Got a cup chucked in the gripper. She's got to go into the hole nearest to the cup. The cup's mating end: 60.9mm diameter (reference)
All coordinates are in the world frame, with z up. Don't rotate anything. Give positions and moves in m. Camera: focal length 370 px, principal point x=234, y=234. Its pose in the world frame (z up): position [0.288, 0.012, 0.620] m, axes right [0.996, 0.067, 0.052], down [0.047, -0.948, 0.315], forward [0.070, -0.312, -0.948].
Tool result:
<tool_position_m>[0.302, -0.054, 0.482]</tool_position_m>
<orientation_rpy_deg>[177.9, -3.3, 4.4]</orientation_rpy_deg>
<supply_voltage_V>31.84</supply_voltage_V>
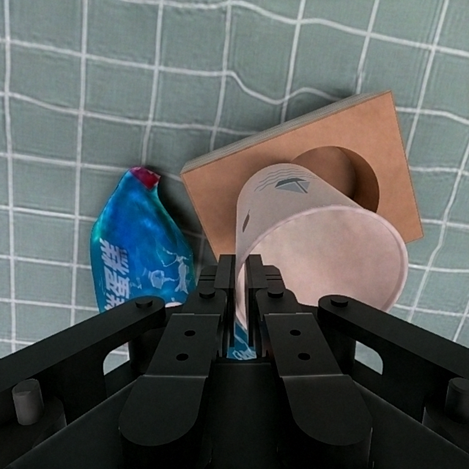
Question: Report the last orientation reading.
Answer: [177.9, -3.3, 4.4]
